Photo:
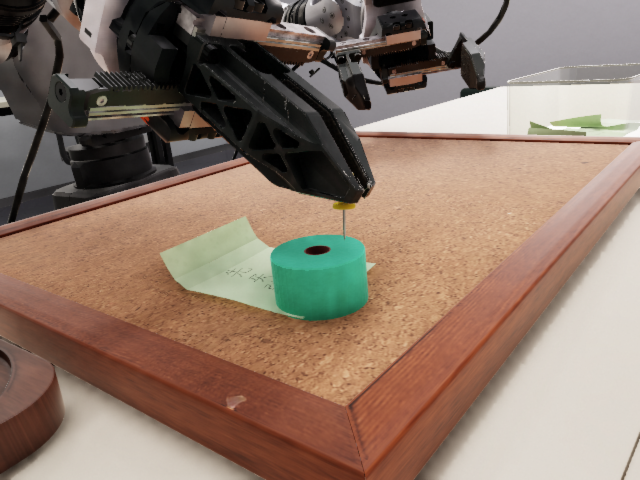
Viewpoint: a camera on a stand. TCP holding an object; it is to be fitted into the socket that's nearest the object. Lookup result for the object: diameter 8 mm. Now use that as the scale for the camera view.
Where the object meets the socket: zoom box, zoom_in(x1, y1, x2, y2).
zoom_in(250, 150, 400, 300)
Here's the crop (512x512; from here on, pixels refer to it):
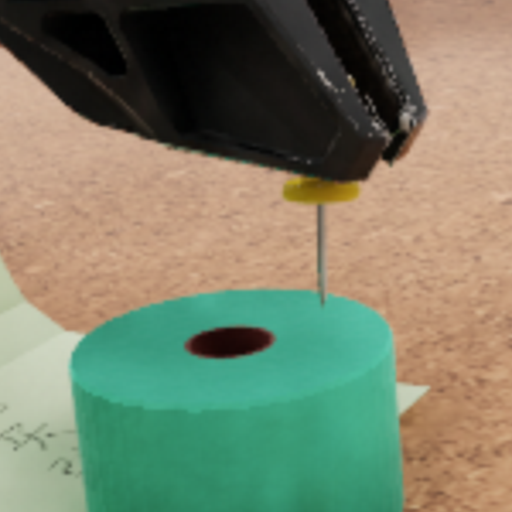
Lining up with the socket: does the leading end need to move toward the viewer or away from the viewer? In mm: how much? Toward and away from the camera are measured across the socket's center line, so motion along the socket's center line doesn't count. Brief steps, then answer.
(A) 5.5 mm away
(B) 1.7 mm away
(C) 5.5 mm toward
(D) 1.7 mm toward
Leading end at [323, 308], socket at [230, 341]
Gap along the axis ≈ 3.4 mm
Pushed straight in, it lands at [325, 339]
Its miss has a component of 5.7 px toward the viewer
Scale that way ≈ 3.38 px/mm
Offset = 5.7 / 3.38 = 1.7 mm
=> B
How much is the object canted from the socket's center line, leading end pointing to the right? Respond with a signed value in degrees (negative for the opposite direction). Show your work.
Leading end at [323, 308]
10 mm back along its center line: [321, 211]
If it were straight, that would be at [315, 215]
The difference has a component of 6.3 px to the right
At about 9.89 px/mm, that's 6.3 / 9.89 = 0.6 mm
Its tail end leans asin(0.6 / 10) = 3° that way, so its leading end points to the left
=> -3
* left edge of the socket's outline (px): [188, 345]
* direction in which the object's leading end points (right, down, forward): [0.03, 0.98, 0.18]
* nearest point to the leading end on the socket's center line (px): [227, 311]
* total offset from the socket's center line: 10.0 mm
